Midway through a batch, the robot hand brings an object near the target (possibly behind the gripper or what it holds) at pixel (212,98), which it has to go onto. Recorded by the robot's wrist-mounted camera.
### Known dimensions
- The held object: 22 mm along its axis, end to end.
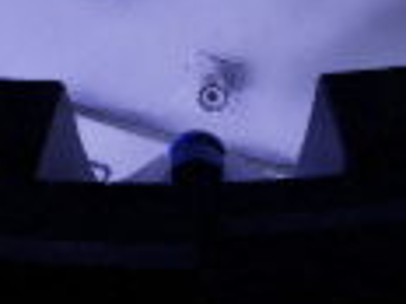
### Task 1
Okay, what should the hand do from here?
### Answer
Tilt the object's tail end 10 deg toward the viewer, pivoting on its leading end. Move the object 5 mm to the right and 7 mm toward the viewer. Then push it straight on.

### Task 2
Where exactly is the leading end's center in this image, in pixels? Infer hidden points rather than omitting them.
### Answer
(197, 153)

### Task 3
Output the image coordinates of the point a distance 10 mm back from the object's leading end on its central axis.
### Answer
(198, 173)

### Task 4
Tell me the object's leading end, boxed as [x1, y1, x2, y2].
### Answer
[168, 129, 226, 177]

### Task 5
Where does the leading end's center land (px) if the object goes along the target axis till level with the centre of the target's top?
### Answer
(196, 123)
